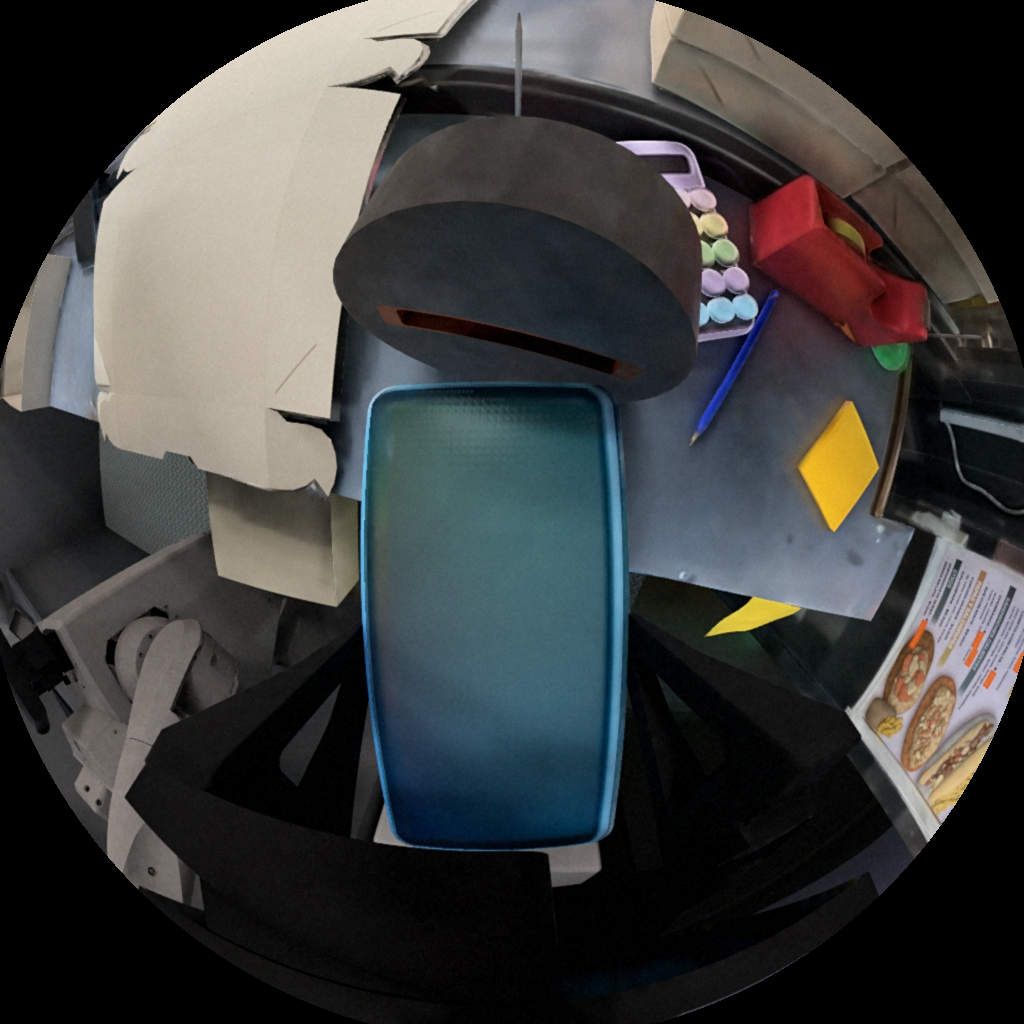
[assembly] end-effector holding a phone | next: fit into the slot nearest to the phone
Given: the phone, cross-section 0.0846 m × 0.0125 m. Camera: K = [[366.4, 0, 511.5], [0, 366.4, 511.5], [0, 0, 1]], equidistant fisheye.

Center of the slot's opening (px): (506, 337)
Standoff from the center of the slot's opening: 22 mm
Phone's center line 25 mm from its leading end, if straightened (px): (474, 456)

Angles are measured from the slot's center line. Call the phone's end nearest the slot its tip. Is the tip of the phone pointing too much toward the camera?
No

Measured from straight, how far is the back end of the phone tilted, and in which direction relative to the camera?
9°, toward the camera
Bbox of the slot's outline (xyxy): [394, 308, 623, 375]
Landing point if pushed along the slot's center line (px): (509, 332)

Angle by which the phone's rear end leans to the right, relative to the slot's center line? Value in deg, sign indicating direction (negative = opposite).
14

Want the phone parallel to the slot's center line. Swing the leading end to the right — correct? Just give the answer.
Yes

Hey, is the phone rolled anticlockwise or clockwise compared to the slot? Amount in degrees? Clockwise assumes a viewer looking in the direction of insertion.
Anticlockwise, 1 degree
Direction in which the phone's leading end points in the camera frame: [-0.02, -0.99, 0.11]

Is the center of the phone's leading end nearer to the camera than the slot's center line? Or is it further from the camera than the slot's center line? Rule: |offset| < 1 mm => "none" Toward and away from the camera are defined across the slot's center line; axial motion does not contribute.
Nearer

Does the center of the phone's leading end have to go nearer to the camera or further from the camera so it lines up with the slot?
Further
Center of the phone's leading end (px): (493, 387)
